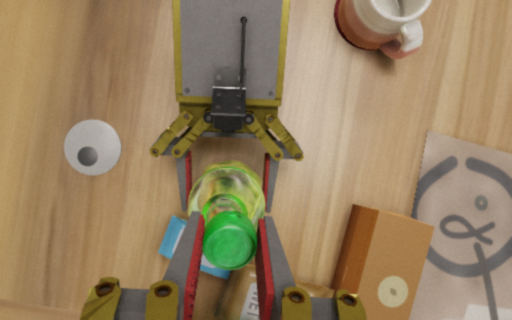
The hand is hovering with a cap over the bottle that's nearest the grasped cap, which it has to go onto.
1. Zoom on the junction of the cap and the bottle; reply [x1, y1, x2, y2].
[180, 170, 280, 270]
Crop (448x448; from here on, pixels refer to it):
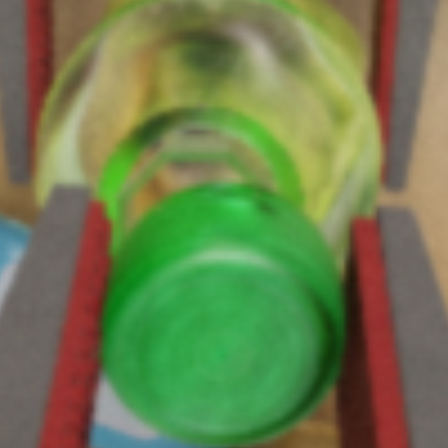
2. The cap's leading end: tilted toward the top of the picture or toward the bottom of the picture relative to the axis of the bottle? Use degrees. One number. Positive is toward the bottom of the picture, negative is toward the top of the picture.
-17.9
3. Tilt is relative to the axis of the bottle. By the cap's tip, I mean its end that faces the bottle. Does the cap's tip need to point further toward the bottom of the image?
Yes
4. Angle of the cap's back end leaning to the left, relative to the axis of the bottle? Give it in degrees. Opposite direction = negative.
-0.5
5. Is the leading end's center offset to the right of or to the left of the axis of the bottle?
right
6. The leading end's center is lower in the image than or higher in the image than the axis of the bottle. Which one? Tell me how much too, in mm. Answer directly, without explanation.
1 mm lower
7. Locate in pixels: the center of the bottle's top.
(196, 227)
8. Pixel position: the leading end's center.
(225, 276)
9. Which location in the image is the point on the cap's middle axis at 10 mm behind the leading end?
(223, 321)
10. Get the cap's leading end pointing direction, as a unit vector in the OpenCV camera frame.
[-0.06, -0.34, 0.94]
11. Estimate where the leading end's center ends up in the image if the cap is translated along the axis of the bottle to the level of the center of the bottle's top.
(229, 232)
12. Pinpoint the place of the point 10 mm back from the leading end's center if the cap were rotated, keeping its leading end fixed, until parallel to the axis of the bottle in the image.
(223, 297)
